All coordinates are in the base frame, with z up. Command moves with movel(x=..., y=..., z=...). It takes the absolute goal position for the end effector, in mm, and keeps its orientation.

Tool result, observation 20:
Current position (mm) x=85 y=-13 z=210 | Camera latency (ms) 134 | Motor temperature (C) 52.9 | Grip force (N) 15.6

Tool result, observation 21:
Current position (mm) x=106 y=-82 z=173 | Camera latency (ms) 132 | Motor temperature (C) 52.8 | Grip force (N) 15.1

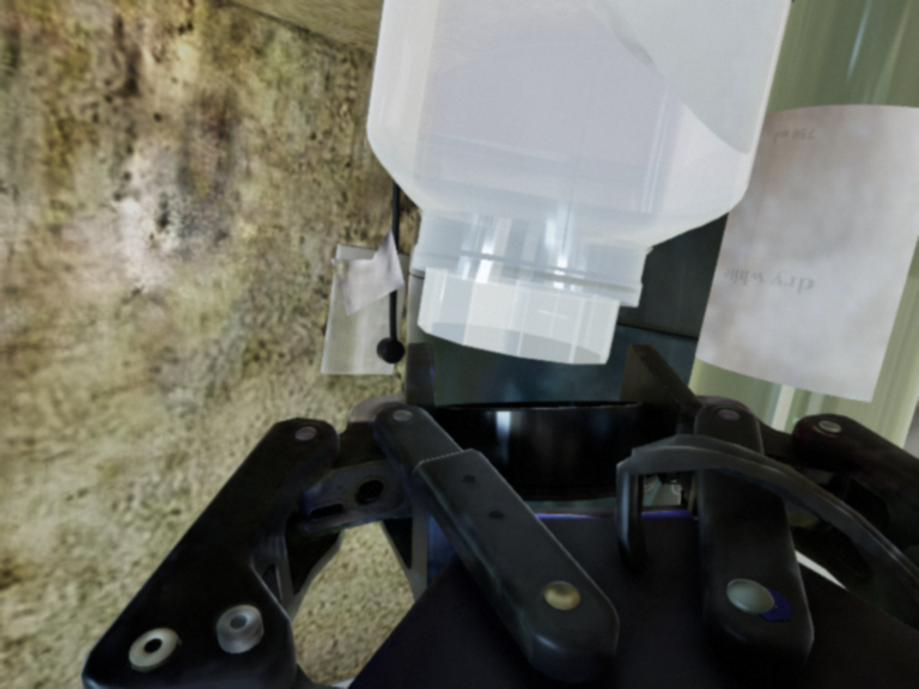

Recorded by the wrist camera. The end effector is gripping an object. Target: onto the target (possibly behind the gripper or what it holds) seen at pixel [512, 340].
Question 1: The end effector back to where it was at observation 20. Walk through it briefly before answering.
Now at x=106 y=-82 z=173
Move by x=-21 y=69 z=37
x: 106 - 21 = 85
y: -82 + 69 = -13
z: 173 + 37 = 210
So: movel(x=85, y=-13, z=210)
